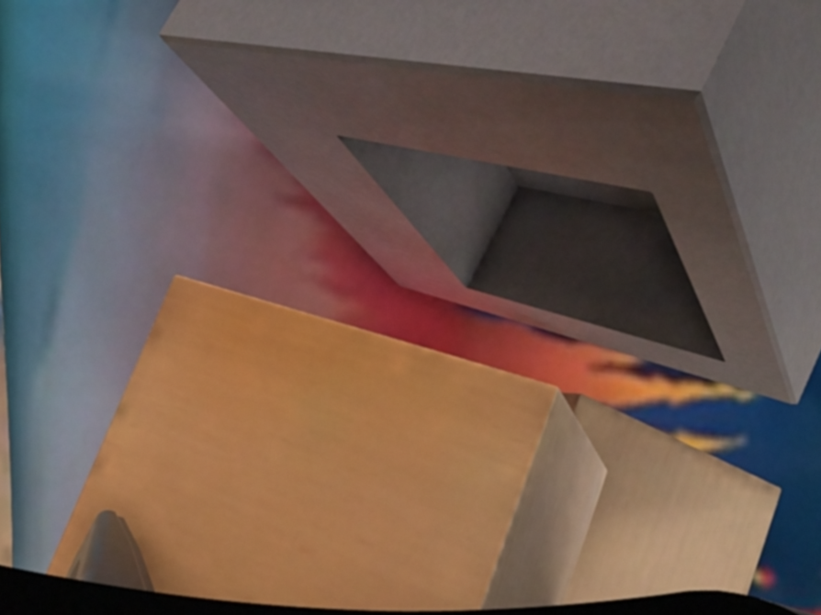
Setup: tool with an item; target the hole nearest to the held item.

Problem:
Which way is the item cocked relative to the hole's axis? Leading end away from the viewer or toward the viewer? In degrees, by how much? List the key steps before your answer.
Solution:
If it were straight, the item would be seen about 80° from end-on
It's seen about 81° from end-on
Its tail end leans 81 - 80 = 1° away from the viewer, so its leading end points toward the viewer
So: Toward, 1°
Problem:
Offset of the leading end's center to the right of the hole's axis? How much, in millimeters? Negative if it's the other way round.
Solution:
-9.1
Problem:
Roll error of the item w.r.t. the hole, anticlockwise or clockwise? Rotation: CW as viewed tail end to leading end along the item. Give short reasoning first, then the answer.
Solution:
Across its leading end, its midline runs from [260, 333] to [588, 436]
Matched to the hole, that would run from [278, 344] to [579, 425]
So it's rolled about 12° clockwise
So: Clockwise
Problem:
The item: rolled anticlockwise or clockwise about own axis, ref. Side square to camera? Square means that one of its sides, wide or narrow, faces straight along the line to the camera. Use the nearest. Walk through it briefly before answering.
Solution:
Across its leading end, its midline runs from [260, 333] to [588, 436]
Square to the camera, that would run from [241, 316] to [584, 446]
So it's rolled about 21° anticlockwise
So: Anticlockwise
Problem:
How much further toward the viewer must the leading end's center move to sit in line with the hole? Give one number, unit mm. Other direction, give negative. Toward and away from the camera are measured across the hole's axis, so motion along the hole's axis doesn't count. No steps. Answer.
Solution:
-16.0
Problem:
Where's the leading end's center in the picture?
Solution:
[410, 380]
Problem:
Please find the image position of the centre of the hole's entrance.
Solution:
[535, 251]
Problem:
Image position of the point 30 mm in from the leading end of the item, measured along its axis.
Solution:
[344, 556]
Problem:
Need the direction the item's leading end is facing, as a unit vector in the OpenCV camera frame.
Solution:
[0.36, -0.92, 0.16]
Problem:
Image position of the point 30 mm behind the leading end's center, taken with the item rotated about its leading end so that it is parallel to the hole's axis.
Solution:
[324, 547]
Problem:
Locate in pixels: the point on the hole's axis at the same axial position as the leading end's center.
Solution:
[451, 418]
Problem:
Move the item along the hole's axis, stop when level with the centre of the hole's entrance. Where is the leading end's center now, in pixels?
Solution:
[504, 199]
